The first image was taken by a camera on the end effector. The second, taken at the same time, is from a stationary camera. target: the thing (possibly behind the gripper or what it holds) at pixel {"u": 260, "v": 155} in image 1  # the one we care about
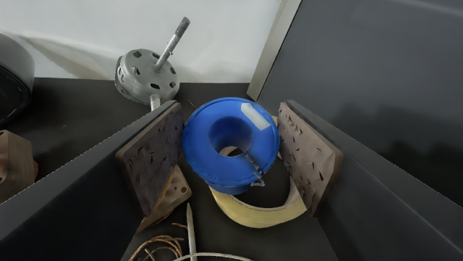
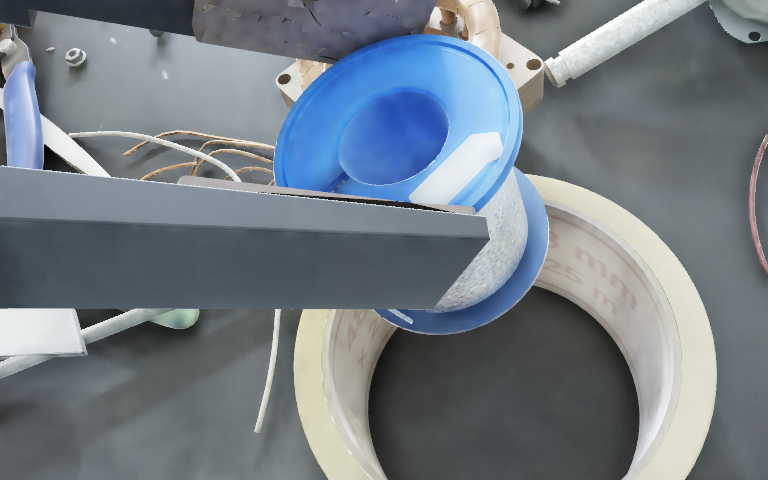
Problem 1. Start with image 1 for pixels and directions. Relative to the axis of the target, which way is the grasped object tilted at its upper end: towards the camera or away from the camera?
towards

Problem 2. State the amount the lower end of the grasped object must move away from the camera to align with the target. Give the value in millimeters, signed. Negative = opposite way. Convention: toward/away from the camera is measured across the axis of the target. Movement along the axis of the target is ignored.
12.2

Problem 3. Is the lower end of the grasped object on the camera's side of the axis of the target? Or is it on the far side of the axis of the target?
camera's side

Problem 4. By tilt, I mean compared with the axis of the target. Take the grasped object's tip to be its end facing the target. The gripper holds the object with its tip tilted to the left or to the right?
The tip is tilted to the left.

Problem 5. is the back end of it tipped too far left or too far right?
right

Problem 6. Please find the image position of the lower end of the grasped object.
x=231, y=159

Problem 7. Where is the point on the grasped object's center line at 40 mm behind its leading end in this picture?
x=230, y=138

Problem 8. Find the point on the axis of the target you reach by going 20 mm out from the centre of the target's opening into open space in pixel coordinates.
x=264, y=143

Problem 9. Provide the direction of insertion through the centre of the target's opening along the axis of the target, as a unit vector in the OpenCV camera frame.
[0.01, 0.58, 0.81]

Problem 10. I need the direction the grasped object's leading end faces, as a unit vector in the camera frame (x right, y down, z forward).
[0.01, 0.47, 0.88]

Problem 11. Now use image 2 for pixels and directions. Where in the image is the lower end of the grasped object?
x=446, y=239

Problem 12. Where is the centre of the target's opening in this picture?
x=492, y=341

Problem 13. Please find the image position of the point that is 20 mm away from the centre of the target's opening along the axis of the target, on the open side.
x=488, y=307

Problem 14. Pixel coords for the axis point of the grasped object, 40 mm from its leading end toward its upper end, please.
x=397, y=145

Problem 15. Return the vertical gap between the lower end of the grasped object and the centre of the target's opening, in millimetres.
8.1 mm

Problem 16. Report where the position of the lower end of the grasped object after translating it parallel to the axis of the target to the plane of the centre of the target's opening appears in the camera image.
x=449, y=255

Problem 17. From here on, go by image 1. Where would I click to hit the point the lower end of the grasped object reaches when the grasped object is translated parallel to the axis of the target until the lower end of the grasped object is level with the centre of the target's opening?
x=231, y=164

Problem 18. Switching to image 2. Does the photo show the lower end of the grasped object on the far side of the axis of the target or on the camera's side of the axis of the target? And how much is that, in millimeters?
far side, 24.9 mm
